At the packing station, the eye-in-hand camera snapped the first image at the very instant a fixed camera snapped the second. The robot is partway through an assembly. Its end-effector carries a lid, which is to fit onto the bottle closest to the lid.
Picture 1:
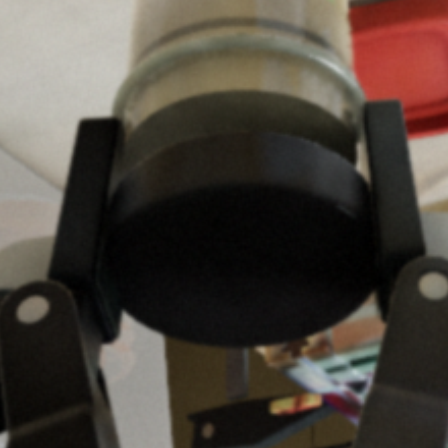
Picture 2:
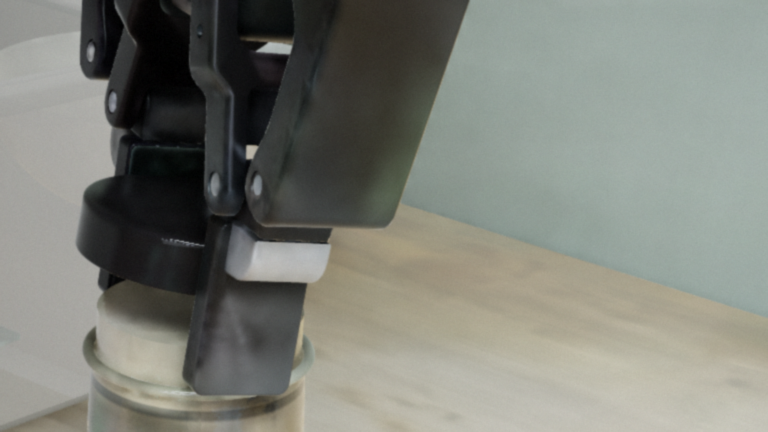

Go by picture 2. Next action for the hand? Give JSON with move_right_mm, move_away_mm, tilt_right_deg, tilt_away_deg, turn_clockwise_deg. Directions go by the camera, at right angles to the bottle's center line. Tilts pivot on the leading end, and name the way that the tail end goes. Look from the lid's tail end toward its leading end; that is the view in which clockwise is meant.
{"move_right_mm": 2.6, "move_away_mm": 1.3, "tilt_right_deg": -7, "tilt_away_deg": -3, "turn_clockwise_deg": 0}
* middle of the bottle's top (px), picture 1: [242, 163]
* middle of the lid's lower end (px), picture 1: [244, 223]
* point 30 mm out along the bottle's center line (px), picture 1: [242, 310]
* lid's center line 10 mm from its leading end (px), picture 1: [244, 268]
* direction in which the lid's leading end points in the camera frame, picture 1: [-0.06, -0.66, 0.75]
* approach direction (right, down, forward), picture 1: [-0.07, -0.75, 0.65]
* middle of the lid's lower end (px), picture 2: [190, 259]
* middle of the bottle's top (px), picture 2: [200, 307]
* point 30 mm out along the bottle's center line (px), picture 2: [206, 176]
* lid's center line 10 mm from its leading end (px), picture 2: [198, 215]
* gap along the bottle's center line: 12 mm
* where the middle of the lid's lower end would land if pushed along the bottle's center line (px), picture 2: [188, 309]
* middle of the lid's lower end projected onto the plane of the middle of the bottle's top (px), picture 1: [244, 171]
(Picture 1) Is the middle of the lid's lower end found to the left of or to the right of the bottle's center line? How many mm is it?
0 mm
